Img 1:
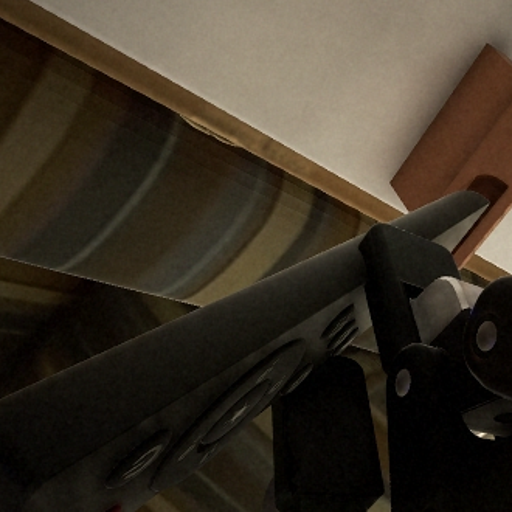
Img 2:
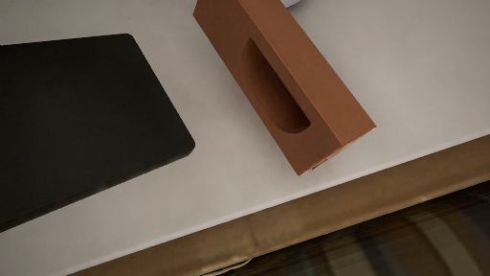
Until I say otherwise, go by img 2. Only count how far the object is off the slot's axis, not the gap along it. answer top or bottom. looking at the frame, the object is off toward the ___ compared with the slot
top
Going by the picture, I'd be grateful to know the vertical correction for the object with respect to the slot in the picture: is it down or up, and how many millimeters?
Down, 6.1 mm
